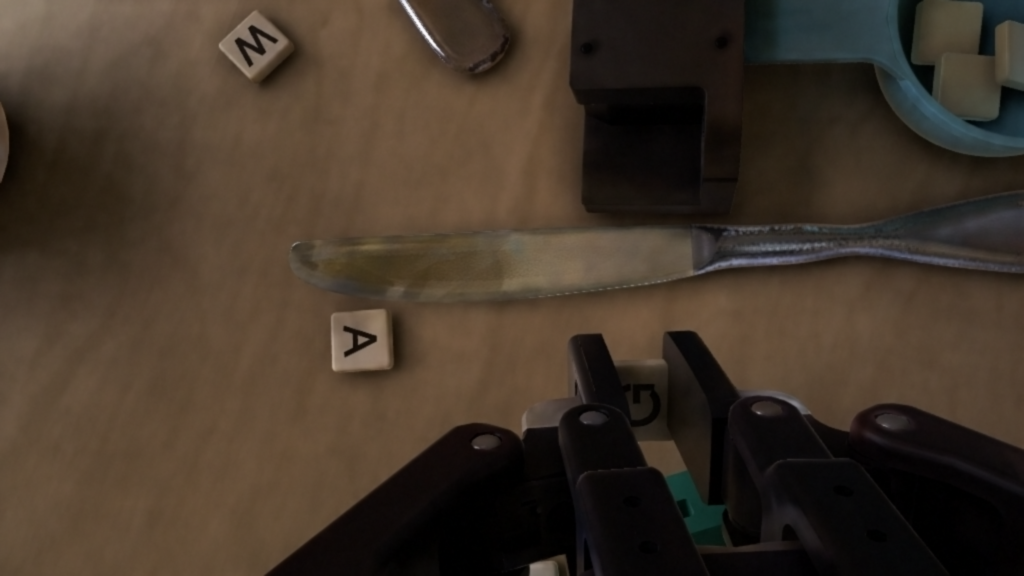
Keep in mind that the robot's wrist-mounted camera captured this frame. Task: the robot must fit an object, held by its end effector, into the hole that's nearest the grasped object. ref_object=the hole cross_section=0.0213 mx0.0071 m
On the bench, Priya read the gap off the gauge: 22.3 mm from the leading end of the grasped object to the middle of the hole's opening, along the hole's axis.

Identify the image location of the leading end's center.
[635, 439]

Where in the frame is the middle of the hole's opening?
[649, 518]

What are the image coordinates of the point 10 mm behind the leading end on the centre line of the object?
[634, 398]

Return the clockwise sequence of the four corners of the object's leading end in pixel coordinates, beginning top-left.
[594, 435], [674, 433], [677, 442], [594, 444]

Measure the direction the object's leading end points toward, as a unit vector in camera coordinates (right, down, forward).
[0.06, 0.97, 0.24]

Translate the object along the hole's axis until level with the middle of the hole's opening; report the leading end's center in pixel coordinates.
[657, 517]

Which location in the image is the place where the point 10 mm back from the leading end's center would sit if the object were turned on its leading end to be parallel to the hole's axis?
[624, 401]

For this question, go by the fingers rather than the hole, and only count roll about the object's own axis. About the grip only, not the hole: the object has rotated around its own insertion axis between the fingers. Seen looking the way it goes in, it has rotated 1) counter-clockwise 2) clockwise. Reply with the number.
2

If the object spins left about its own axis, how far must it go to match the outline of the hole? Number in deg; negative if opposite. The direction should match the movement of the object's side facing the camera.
-8

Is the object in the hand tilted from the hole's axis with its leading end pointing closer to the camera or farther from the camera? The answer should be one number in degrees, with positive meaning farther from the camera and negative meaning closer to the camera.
-4

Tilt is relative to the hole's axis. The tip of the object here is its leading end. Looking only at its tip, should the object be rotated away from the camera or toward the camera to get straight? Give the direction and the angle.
Away from the camera, 4°

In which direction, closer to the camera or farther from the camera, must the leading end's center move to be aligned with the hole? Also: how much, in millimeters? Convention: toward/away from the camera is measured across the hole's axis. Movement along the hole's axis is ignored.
0 mm

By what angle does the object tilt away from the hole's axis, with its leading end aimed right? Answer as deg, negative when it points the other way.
-13

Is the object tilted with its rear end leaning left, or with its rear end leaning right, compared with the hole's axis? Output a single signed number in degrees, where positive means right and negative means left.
13
